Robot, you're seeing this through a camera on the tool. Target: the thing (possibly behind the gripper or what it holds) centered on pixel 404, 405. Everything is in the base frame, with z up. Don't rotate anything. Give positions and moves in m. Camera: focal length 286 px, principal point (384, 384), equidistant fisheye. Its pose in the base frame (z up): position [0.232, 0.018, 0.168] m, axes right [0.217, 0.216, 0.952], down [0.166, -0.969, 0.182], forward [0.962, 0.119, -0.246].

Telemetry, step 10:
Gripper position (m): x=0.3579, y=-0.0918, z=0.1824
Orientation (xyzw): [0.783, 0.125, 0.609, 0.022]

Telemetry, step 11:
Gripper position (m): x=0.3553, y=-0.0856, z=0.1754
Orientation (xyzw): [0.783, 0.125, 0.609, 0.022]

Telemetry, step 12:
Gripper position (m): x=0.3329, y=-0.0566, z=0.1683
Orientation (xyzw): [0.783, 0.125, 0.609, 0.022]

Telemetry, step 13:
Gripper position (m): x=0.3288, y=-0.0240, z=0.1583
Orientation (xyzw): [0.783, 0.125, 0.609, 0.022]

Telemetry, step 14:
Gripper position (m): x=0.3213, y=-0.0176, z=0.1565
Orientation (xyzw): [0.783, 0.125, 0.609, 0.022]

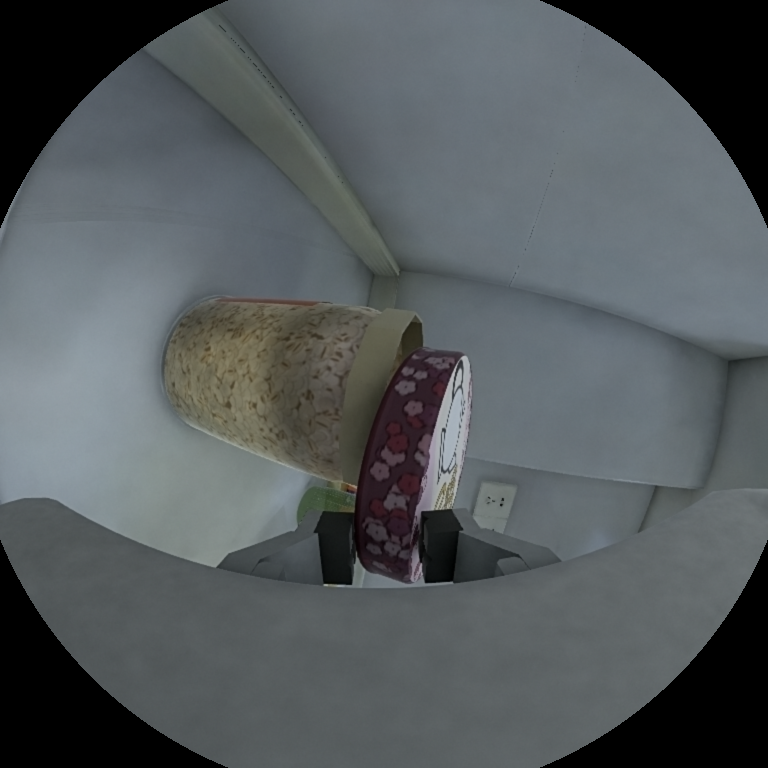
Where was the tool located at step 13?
x=0.3288, y=-0.0240, z=0.1583

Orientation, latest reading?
[0.783, 0.125, 0.609, 0.022]

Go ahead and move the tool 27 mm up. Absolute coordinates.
x=0.3213, y=-0.0176, z=0.1835
